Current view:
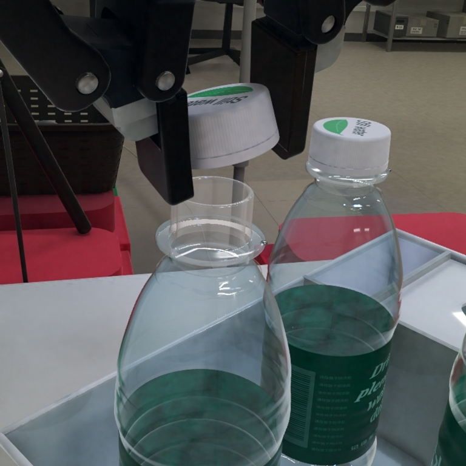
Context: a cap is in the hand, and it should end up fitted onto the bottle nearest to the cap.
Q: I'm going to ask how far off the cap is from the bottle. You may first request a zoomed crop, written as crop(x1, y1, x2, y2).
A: crop(150, 60, 360, 270)
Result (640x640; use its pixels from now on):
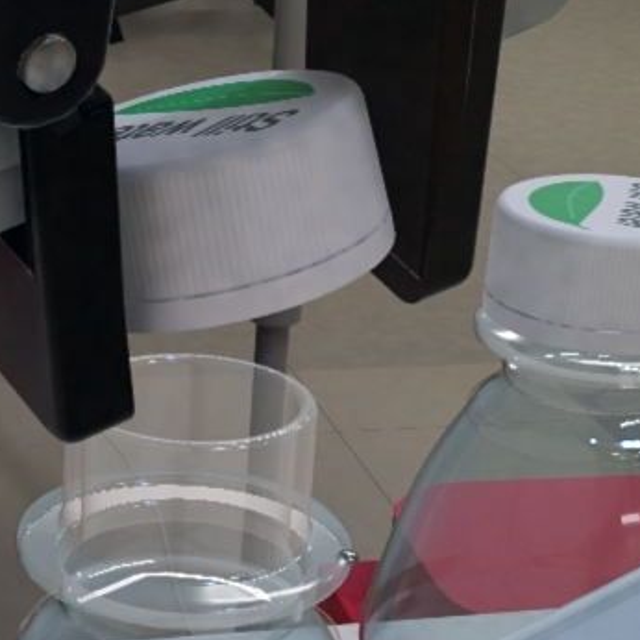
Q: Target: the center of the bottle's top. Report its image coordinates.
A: (191, 396)
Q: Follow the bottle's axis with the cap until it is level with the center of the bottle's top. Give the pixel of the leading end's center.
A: (223, 393)
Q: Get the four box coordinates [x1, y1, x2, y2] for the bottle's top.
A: [63, 351, 318, 446]
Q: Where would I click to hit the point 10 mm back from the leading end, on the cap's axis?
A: (208, 171)
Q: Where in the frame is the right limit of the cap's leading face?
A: (395, 235)
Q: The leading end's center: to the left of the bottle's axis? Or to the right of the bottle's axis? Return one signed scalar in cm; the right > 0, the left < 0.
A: 0.32
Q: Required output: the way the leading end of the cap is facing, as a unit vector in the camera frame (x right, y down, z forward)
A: [0.21, 0.88, 0.42]
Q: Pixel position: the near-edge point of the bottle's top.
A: (187, 446)
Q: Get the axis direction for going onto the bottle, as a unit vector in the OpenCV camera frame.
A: [-0.06, 0.90, 0.43]
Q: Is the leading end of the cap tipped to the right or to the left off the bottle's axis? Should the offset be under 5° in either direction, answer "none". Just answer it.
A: Right
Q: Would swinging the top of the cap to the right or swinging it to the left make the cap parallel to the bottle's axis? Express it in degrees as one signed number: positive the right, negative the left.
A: 15
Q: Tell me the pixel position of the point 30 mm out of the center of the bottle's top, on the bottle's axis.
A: (205, 97)
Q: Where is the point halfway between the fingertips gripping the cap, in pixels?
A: (227, 316)
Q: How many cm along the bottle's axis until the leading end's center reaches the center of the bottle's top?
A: 1.30 cm
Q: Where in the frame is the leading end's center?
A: (230, 269)
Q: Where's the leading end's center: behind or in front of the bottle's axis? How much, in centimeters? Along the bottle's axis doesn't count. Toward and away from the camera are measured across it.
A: 0.13 cm behind
